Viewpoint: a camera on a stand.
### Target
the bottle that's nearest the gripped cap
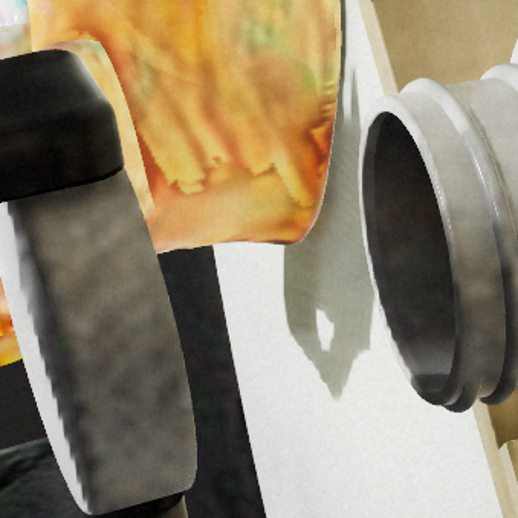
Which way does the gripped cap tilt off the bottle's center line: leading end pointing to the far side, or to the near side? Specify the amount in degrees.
2° to the far side
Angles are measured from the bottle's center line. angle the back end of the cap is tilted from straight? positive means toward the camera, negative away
+2°
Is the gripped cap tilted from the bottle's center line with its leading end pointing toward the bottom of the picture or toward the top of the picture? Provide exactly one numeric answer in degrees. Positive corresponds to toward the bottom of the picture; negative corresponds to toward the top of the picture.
-4
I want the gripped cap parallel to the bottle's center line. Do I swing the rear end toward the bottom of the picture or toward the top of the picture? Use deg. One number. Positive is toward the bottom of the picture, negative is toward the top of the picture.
-4
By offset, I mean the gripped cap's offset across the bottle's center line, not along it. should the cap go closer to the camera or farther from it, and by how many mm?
farther from the camera, 4.2 mm
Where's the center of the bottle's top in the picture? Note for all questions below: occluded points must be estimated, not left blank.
[405, 253]
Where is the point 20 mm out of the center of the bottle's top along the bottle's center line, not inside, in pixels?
[232, 286]
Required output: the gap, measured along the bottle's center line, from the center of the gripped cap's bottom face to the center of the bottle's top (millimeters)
31.3
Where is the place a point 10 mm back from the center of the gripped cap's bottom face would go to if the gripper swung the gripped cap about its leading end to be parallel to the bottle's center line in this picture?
[41, 322]
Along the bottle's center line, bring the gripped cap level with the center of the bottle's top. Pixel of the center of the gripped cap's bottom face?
[415, 251]
